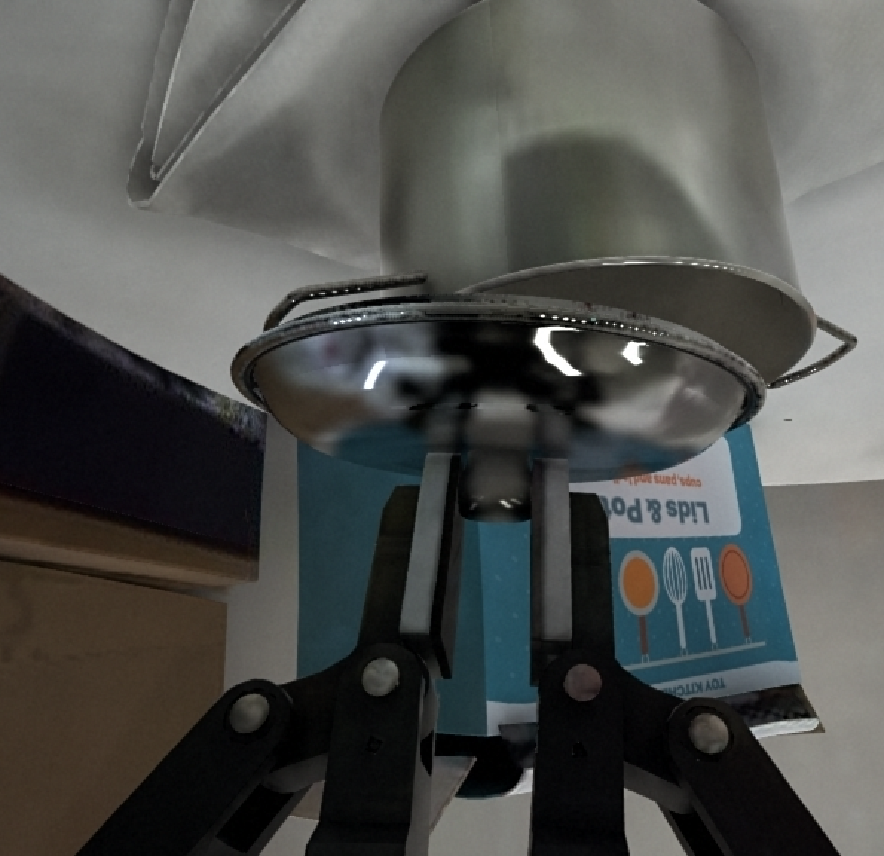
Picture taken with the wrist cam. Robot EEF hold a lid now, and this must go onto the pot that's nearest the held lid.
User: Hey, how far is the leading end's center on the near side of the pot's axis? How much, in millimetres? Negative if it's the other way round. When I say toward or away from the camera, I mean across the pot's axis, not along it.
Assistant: 14.3
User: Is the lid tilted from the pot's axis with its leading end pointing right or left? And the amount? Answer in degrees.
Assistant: Right, 6°
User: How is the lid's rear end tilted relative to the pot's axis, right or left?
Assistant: Left
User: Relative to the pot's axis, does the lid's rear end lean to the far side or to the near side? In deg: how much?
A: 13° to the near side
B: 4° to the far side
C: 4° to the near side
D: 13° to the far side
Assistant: B
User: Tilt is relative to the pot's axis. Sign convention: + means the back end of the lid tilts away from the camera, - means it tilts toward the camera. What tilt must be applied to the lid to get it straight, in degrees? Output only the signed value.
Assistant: -4
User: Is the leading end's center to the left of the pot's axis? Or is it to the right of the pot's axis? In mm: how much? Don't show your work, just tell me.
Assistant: Left, 18.6 mm
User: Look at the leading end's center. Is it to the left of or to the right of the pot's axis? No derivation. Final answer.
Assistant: Left
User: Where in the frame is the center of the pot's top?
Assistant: (591, 374)
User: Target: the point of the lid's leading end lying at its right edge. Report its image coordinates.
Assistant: (737, 393)
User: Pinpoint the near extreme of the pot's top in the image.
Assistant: (598, 263)
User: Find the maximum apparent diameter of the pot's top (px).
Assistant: 445 px
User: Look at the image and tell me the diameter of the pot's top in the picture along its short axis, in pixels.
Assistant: 170 px
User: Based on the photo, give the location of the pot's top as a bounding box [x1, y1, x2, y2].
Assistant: [374, 262, 814, 438]
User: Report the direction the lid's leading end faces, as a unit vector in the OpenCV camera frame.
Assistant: [0.03, -0.97, 0.23]
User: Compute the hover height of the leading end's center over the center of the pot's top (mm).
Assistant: 7.0 mm
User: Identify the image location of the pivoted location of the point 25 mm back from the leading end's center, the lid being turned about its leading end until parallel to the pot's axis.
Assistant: (509, 515)
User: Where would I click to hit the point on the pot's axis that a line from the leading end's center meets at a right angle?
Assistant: (594, 405)
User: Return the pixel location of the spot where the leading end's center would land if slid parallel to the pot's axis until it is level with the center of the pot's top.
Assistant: (499, 355)
